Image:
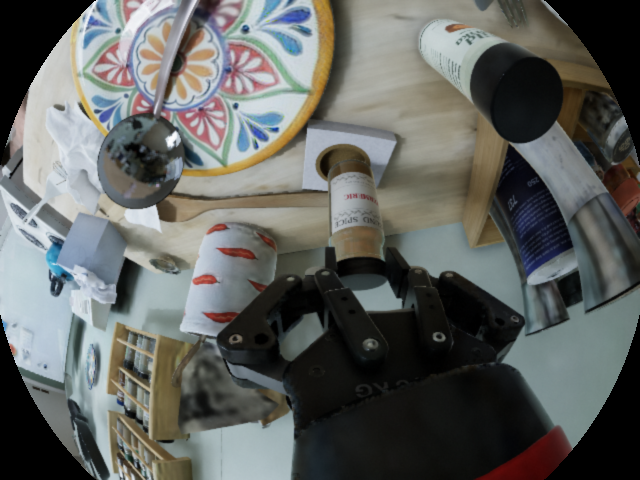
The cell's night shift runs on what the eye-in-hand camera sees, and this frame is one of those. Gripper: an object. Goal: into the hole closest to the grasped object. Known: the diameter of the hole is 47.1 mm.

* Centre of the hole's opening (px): (343, 166)
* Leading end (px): (350, 174)
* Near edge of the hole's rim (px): (341, 147)
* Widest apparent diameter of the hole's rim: 46 px
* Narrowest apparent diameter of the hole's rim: 35 px
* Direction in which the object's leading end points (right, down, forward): [0.01, -0.87, 0.49]
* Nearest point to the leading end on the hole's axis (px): (343, 170)
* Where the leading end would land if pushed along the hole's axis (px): (349, 170)
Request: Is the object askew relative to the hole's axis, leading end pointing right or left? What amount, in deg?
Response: 1° left
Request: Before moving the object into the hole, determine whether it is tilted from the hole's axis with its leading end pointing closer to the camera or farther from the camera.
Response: Closer
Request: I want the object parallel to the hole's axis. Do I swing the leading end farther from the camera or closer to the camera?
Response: Farther
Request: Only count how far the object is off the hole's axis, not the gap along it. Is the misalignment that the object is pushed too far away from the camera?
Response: Yes
